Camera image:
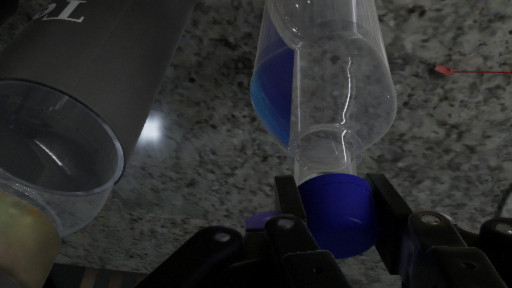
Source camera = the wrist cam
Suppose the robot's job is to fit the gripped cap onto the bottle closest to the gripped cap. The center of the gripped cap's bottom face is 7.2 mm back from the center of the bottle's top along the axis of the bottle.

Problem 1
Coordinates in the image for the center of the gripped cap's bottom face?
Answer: (331, 196)
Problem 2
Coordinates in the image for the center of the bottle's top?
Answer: (325, 190)
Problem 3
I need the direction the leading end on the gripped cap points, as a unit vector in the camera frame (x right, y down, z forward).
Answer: [-0.03, -0.77, 0.64]
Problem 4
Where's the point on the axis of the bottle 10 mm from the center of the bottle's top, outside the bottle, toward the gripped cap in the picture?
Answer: (326, 210)
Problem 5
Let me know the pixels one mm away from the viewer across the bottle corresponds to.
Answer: 1.6
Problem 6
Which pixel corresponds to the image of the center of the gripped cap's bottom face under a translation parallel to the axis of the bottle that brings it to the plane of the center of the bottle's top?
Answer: (330, 181)
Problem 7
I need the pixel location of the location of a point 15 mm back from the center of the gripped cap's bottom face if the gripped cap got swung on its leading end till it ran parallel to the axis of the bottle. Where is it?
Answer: (332, 229)
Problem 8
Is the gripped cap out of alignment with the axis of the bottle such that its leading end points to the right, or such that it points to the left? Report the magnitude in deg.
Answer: left, 6 deg
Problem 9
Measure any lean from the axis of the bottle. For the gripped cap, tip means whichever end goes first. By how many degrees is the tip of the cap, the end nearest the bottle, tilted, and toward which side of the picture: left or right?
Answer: 6° to the left
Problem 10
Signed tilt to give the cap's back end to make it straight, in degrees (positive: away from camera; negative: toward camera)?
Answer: -7°
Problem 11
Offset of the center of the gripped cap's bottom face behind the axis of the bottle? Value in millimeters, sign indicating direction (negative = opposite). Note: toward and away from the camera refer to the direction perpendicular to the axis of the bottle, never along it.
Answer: -5
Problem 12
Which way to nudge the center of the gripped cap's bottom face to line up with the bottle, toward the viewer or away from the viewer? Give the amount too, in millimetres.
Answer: away, 5 mm
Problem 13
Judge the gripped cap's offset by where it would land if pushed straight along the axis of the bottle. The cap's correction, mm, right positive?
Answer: -2 mm
